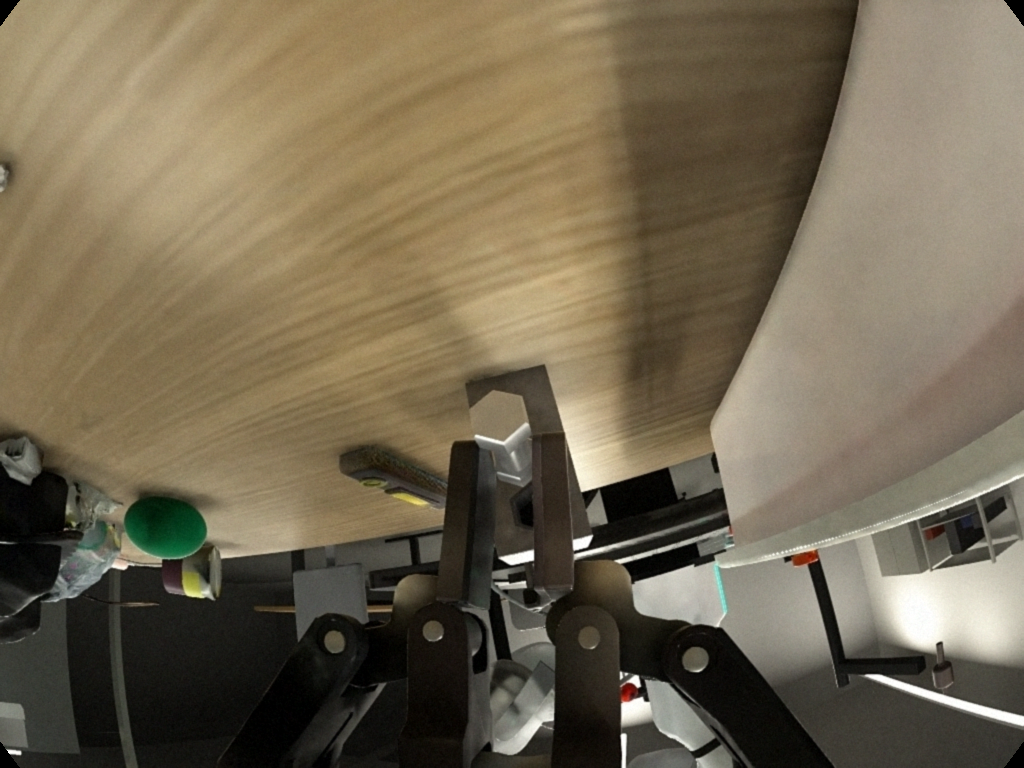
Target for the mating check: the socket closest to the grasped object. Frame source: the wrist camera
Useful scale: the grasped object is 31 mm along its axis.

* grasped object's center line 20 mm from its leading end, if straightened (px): (509, 438)
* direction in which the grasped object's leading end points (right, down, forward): [0.15, 0.49, 0.86]
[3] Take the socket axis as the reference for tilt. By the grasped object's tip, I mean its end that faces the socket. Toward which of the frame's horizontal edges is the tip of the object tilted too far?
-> Toward the bottom edge
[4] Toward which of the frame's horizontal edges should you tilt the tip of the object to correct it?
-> Toward the top edge
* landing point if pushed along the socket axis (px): (528, 493)
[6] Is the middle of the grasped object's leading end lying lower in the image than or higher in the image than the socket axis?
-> higher
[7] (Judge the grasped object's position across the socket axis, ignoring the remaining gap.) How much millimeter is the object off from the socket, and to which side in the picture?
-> 2.4 mm to the left
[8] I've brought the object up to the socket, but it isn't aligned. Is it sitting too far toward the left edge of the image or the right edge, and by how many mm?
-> The left edge, 2.4 mm
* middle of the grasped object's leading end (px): (518, 464)
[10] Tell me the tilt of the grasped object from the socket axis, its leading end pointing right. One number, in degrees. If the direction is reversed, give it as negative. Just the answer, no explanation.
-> 2
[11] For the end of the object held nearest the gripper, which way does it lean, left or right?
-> left
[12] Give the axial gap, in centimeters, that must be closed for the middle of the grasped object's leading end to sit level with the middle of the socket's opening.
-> Hard to tell from nearly end-on: probably 2.90 to 4.50 cm. A side view would help.
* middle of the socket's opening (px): (536, 507)
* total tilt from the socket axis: 3 degrees
